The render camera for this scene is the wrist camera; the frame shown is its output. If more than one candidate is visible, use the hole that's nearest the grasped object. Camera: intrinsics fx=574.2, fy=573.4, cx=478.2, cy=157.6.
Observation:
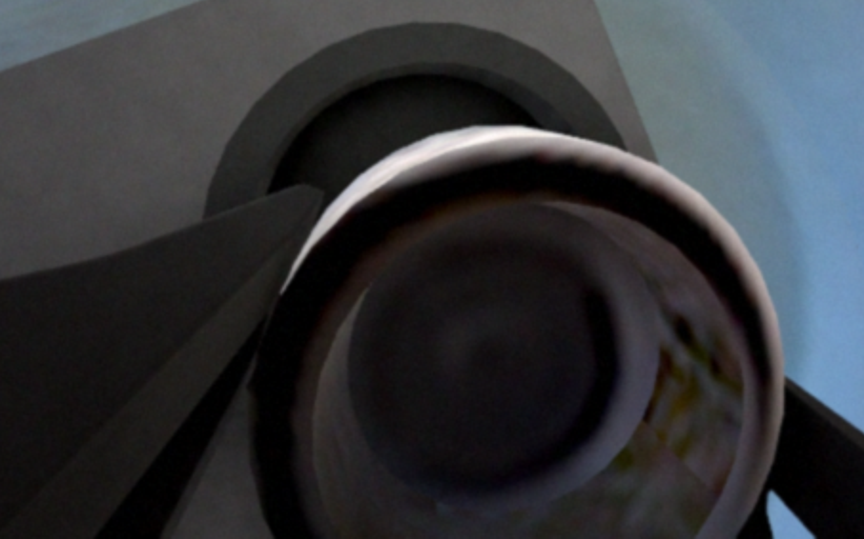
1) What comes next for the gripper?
Tilt the grasped object's tail end 3 degrees right and 3 degrees up in the image, pivoting on its leading end. Move the grasped object 6 mm left and 10 mm up in the image. Then push it straight in.
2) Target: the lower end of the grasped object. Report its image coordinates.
[498, 335]
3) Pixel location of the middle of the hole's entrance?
[440, 245]
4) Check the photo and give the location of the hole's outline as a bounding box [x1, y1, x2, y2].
[245, 62, 610, 427]
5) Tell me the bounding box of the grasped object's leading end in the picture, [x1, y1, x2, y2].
[279, 125, 693, 536]
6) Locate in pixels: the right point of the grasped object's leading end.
[695, 326]
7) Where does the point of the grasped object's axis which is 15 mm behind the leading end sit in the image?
[523, 387]
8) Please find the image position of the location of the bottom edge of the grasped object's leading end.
[495, 538]
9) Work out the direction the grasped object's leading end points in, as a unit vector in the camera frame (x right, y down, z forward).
[-0.15, -0.06, 0.99]
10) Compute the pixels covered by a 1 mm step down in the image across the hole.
6.5
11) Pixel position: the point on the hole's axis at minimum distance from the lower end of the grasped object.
[455, 262]
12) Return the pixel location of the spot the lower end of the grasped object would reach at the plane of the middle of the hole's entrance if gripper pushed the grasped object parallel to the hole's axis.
[476, 307]
